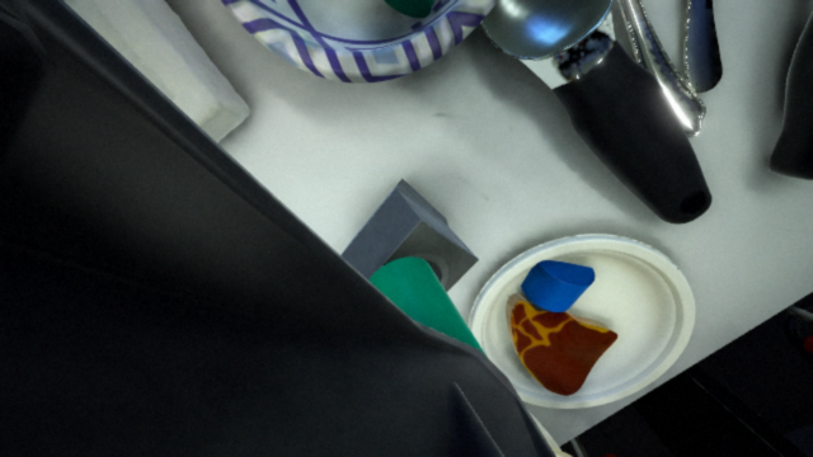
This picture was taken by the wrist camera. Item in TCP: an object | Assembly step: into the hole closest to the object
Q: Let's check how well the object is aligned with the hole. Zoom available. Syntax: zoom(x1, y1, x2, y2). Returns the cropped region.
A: zoom(280, 110, 500, 330)
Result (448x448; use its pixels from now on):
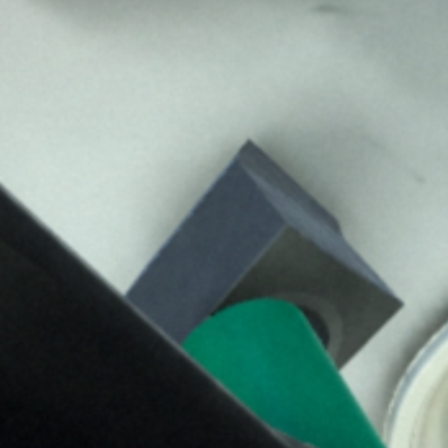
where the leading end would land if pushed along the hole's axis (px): [230, 324]
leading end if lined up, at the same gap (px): [283, 382]
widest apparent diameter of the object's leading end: 144 px
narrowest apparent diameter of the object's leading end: 84 px
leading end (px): [242, 350]
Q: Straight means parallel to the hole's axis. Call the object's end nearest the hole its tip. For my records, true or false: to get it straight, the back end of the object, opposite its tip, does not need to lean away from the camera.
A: True
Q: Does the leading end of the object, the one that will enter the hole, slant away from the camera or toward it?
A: toward
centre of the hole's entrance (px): [270, 356]
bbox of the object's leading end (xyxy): [172, 297, 306, 397]
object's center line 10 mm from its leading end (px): [260, 389]
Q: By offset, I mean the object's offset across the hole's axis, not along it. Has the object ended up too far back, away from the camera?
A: No
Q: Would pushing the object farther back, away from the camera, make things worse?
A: No
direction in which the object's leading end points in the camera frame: [-0.37, -0.59, 0.71]
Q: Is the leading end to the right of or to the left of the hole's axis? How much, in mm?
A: 5 mm left
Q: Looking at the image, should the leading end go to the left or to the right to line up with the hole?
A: right
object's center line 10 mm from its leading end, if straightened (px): [258, 387]
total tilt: 6°
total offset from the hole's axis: 17 mm
